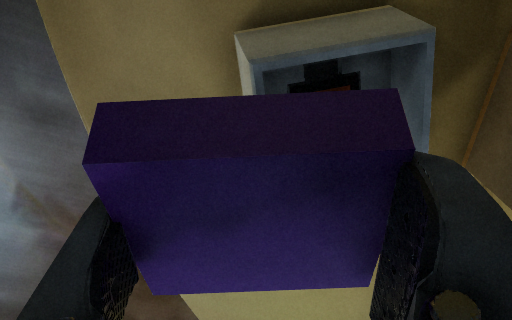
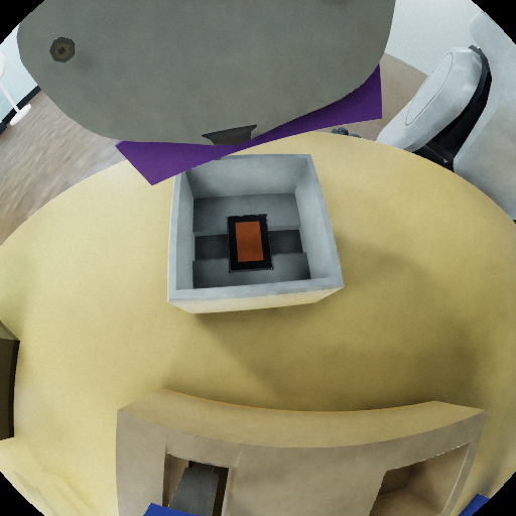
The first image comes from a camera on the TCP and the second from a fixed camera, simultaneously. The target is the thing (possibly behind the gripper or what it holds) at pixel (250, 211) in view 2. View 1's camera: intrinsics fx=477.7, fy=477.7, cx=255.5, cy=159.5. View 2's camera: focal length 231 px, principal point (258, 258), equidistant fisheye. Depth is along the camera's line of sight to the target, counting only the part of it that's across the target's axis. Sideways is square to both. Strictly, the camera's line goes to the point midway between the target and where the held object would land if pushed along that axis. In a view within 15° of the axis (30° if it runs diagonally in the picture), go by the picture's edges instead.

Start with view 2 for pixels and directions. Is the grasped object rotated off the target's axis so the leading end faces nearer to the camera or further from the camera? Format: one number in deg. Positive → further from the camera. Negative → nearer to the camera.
-9

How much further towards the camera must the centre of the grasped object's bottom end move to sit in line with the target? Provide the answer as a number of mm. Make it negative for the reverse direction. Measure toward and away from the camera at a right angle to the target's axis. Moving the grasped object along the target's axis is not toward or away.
35

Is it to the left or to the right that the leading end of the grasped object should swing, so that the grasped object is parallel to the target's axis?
left

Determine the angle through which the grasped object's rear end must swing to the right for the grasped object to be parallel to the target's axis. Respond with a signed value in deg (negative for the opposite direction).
23

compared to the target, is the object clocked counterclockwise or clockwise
clockwise

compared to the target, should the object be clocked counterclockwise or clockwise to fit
counterclockwise

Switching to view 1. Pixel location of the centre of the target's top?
(348, 132)

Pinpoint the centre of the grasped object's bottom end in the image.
(253, 182)

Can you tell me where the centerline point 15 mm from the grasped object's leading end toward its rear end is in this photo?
(255, 230)

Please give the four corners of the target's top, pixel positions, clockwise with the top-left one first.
(249, 62), (438, 28), (428, 188), (271, 221)

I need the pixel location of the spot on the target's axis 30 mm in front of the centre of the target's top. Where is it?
(385, 180)

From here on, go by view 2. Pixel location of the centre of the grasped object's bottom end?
(253, 99)

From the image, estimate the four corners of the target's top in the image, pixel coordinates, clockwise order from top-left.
(175, 159), (311, 152), (346, 285), (166, 301)

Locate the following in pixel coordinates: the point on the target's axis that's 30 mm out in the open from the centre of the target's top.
(254, 147)

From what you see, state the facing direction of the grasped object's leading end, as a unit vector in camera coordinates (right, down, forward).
[0.33, 0.45, 0.83]

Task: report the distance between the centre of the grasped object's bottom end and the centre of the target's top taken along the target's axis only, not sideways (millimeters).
23 mm

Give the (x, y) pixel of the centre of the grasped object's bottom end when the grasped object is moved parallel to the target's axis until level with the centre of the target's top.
(250, 143)

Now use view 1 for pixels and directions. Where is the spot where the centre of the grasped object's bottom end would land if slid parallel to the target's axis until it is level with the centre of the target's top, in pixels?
(242, 144)
